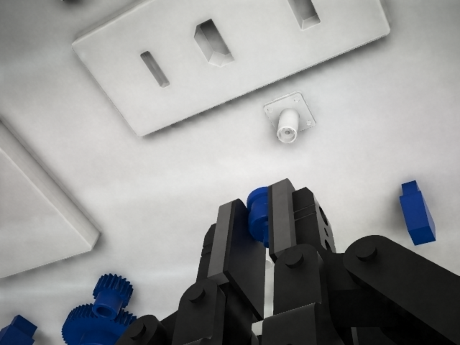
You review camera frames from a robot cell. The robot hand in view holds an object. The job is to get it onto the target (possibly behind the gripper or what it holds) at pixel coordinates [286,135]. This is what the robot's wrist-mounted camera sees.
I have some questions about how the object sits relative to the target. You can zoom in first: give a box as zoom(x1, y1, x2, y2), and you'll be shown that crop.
zoom(200, 100, 360, 260)
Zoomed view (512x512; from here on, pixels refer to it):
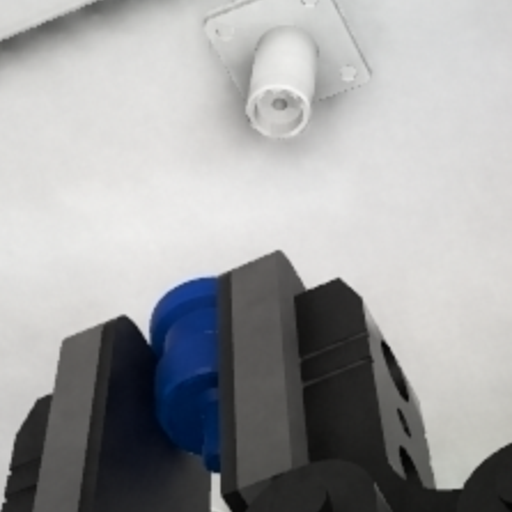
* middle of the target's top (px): (278, 113)
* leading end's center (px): (213, 323)
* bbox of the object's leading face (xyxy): [149, 273, 277, 371]
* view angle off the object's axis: 41°
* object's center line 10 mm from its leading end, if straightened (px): (203, 384)
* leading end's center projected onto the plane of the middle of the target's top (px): (244, 134)

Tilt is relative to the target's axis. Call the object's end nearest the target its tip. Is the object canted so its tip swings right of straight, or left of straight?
Left

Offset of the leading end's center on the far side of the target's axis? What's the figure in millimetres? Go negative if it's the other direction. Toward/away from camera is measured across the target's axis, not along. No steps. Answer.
3.9
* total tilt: 8°
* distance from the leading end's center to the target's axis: 5.5 mm
